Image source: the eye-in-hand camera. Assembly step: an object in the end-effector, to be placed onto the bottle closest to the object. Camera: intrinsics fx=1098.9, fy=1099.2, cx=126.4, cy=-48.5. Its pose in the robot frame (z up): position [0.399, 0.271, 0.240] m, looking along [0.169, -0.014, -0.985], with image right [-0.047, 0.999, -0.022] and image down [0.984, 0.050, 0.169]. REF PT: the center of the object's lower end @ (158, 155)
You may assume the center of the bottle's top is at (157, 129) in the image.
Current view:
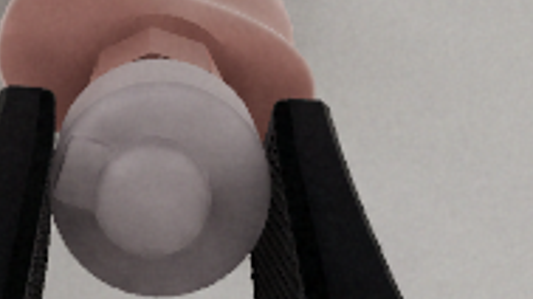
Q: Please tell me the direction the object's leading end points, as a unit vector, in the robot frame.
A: [0.06, -0.01, -1.00]
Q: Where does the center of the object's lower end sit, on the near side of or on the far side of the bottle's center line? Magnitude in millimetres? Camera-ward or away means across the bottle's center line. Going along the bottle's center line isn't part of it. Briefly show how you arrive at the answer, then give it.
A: Leading end at (158, 155), bottle at (157, 129)
Gap along the axis ≈ 1.0 mm
Pushed straight on, it lands at (158, 152)
Its miss has a component of 23.2 px to the far side
Scale that way ≈ 7.57 px/mm
Offset = 23.2 / 7.57 = 3.1 mm
Answer: Far side, 3.1 mm
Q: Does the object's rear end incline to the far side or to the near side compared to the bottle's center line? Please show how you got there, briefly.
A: Leading end at (158, 155)
10 mm back along its center line: (159, 180)
If it were straight, that would be at (158, 185)
The difference has a component of 4.8 px to the near side
At about 8.15 px/mm, that's 4.8 / 8.15 = 0.6 mm
Its rear end leans asin(0.6 / 10) = 3° that way, so its leading end points to the far side
Answer: Near side
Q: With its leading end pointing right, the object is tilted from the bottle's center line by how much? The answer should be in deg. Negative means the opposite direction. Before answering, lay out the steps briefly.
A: Leading end at (158, 155)
10 mm back along its center line: (159, 180)
If it were straight, that would be at (158, 185)
The difference has a component of 0.8 px right
At about 8.57 px/mm, that's 0.8 / 8.57 = 0.1 mm
Its rear end leans asin(0.1 / 10) = 1° that way, so its leading end points left
Answer: -1
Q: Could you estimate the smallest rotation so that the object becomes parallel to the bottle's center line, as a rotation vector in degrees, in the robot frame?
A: [0, 3, 0]
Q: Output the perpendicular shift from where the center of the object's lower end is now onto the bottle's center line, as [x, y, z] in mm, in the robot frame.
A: [-3.1, -0.2, 0.0]
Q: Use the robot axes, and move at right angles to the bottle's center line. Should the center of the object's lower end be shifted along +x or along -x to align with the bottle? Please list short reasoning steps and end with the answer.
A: Move right ≈ 0.0 mm, along [-0.07, 1.00, 0.00]
Move to the far side ≈ -3.1 mm, along [1.00, 0.07, 0.00]
x: 0.0 × -0.07 + -3.1 × 1.0 = -3.1 mm
Answer: -x
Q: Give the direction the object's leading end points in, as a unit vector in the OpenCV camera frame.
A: [0.01, -0.11, 0.99]
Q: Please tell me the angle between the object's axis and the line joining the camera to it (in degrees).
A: 17°
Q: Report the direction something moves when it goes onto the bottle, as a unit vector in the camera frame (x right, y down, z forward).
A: [0.02, -0.17, 0.99]
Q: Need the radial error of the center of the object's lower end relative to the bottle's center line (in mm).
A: 3.1 mm
